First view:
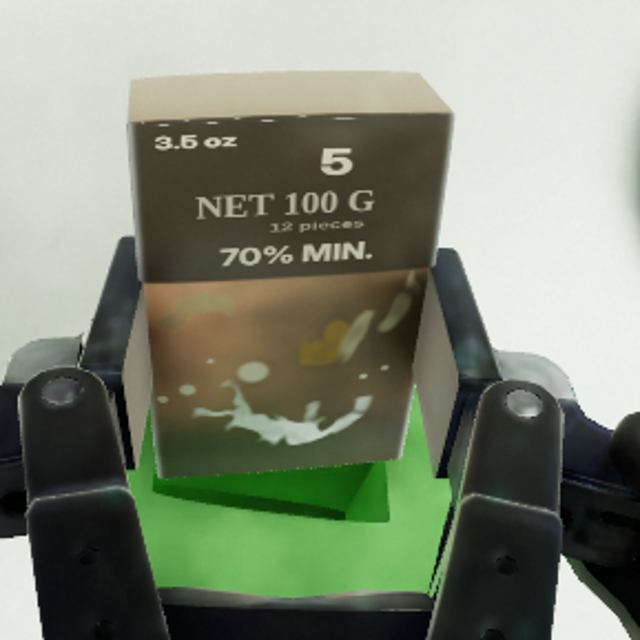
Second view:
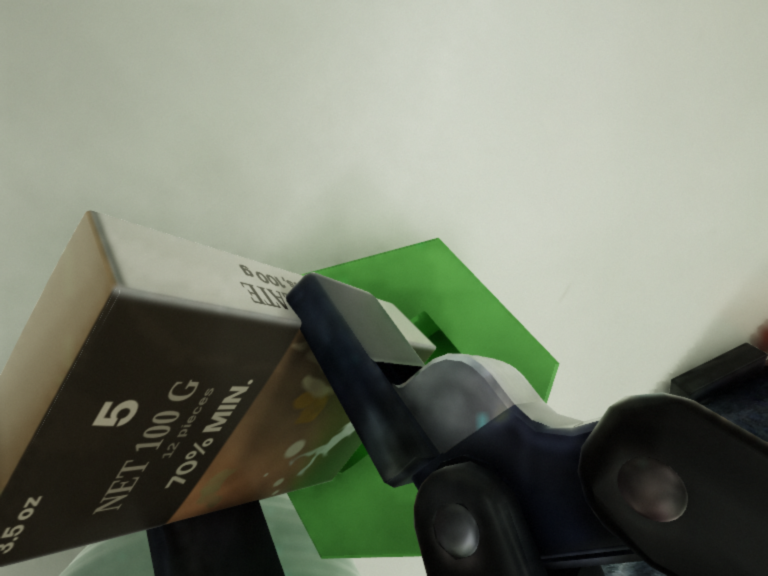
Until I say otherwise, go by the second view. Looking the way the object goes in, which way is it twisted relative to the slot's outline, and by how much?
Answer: Counterclockwise, 8°
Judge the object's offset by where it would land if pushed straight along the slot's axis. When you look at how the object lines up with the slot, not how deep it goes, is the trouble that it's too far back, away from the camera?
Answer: Yes
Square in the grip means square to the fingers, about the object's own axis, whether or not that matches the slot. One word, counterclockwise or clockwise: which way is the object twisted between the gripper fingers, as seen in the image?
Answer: counterclockwise
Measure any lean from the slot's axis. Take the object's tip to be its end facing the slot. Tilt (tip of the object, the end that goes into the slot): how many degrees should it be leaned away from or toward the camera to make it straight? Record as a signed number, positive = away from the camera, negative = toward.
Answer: 14°
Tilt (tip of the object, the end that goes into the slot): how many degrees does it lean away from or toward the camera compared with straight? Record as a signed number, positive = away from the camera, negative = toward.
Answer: -14°
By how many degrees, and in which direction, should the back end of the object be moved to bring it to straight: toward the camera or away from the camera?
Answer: 14°, toward the camera
